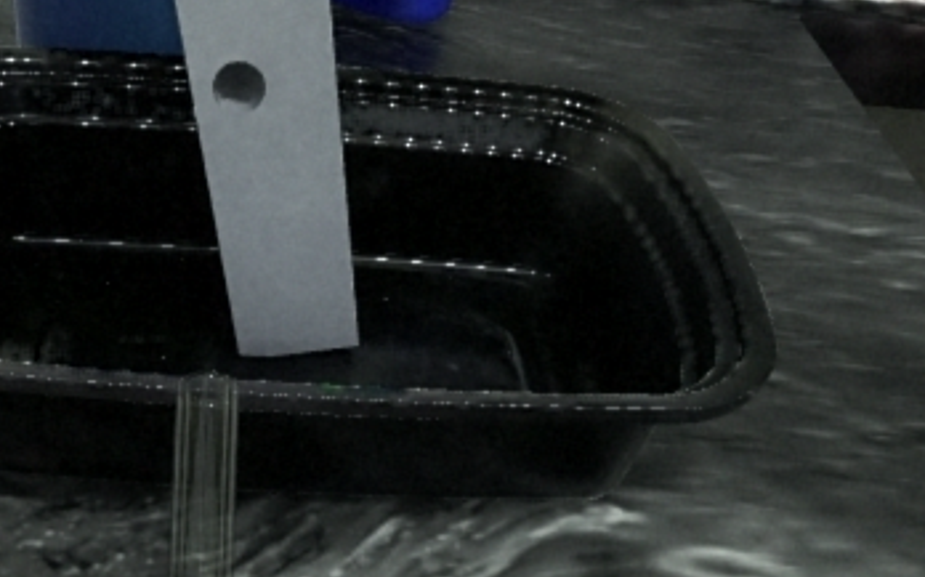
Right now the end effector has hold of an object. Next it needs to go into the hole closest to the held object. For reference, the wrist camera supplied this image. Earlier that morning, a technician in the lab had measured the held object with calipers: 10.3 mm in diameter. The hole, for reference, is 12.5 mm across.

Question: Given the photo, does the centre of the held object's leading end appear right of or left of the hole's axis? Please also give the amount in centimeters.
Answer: left, 0.65 cm
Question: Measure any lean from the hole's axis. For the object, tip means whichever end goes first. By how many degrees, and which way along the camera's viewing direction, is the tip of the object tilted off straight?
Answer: 19.6° toward the camera
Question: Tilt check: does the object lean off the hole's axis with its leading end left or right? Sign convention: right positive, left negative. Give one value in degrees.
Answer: 1.9
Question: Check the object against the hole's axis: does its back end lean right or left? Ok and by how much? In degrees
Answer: left, 1.9 deg
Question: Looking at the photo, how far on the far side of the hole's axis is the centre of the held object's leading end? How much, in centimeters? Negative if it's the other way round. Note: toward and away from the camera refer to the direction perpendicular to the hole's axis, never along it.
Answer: -0.25
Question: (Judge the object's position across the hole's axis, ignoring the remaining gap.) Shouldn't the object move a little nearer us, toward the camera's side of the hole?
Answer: No
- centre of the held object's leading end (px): (207, 386)
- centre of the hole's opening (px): (239, 88)
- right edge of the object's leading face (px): (239, 387)
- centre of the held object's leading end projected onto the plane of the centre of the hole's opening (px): (211, 77)
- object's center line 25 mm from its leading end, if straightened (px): (206, 492)
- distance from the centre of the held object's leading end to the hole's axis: 0.69 cm
